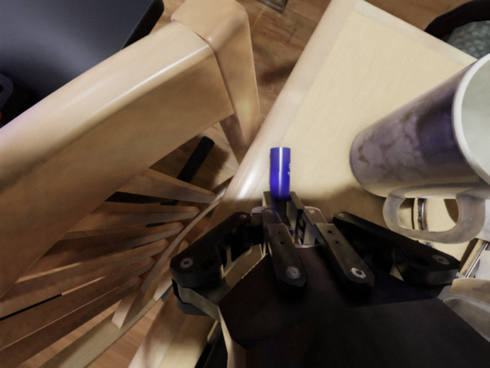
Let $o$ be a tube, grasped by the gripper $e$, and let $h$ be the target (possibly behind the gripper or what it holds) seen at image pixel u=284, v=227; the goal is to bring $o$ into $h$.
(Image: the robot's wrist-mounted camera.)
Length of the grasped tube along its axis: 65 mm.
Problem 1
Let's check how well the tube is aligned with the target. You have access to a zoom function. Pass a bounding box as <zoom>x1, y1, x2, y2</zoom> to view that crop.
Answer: <zoom>230, 160, 330, 260</zoom>
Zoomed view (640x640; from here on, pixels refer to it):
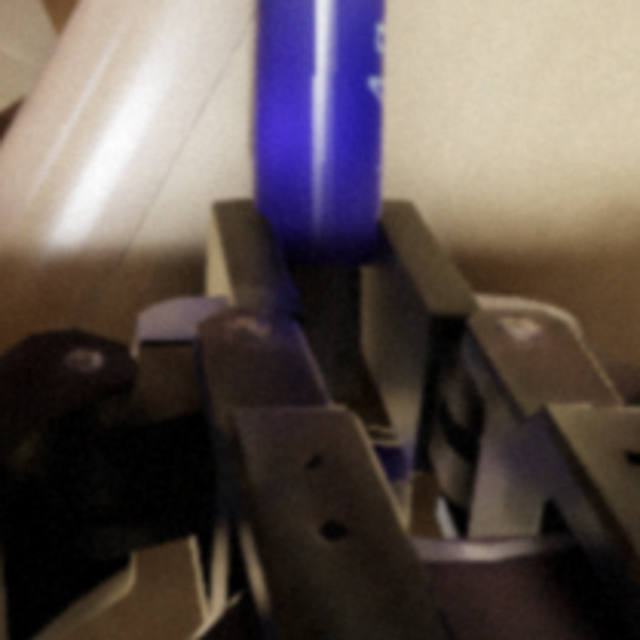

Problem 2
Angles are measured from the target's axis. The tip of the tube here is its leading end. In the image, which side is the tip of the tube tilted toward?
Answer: Right

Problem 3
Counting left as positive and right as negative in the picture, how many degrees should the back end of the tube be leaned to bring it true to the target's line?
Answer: -3°

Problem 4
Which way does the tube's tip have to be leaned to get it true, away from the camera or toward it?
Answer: Toward

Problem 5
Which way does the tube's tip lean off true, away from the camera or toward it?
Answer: Away

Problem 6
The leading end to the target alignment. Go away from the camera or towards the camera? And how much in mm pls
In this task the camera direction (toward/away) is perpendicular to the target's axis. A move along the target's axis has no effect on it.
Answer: Unclear from this view: probably between 8 mm towards and 4 mm away. I'd look again from closer, or from another side.

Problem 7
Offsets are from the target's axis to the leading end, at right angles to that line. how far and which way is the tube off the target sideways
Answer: 6 mm left
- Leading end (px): (312,389)
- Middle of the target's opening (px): (349,431)
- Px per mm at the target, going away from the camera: 1.0
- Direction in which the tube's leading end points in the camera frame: [-0.02, 1.00, 0.00]
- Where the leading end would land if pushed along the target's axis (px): (309,429)
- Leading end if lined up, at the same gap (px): (352,392)
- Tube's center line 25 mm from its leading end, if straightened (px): (327,212)
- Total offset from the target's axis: 6 mm
